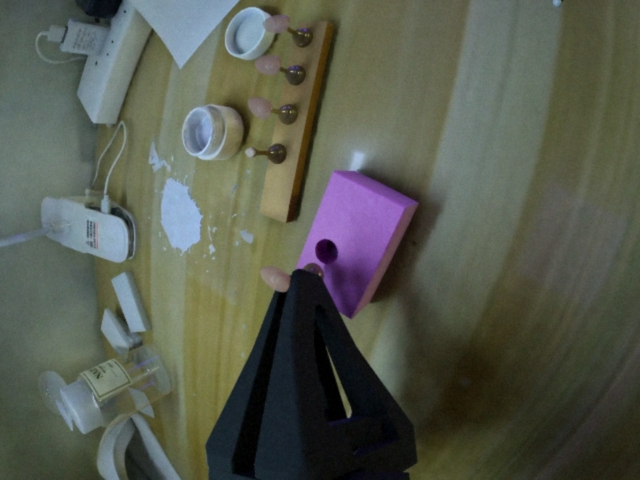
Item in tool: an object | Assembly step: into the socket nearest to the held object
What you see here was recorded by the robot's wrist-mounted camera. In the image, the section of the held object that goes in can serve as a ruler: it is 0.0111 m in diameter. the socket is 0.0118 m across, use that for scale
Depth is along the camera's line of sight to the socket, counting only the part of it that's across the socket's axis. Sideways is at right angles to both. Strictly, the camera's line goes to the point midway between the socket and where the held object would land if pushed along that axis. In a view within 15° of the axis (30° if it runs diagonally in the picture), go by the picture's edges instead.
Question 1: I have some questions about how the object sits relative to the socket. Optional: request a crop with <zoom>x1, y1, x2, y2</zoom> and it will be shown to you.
<zoom>240, 210, 370, 340</zoom>
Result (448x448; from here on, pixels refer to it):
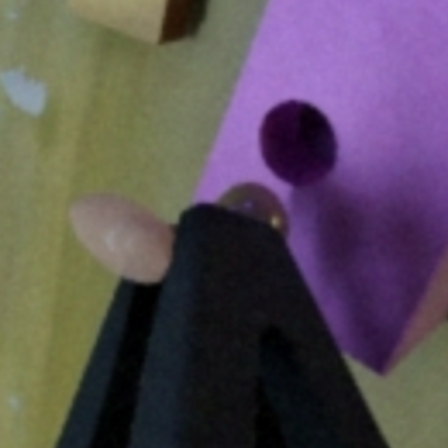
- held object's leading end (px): (254, 226)
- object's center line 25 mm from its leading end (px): (118, 239)
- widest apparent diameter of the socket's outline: 88 px
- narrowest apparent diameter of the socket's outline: 75 px
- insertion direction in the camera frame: [0.49, -0.18, 0.85]
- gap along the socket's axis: 10 mm
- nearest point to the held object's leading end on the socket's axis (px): (257, 161)
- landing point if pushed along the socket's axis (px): (293, 205)
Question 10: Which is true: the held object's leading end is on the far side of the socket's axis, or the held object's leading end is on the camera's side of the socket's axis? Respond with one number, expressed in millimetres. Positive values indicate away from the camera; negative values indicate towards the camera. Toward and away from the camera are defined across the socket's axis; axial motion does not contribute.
5
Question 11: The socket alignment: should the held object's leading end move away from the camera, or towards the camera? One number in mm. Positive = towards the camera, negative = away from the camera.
5
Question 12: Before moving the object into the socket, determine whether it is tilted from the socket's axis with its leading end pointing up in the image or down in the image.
down
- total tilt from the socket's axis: 13°
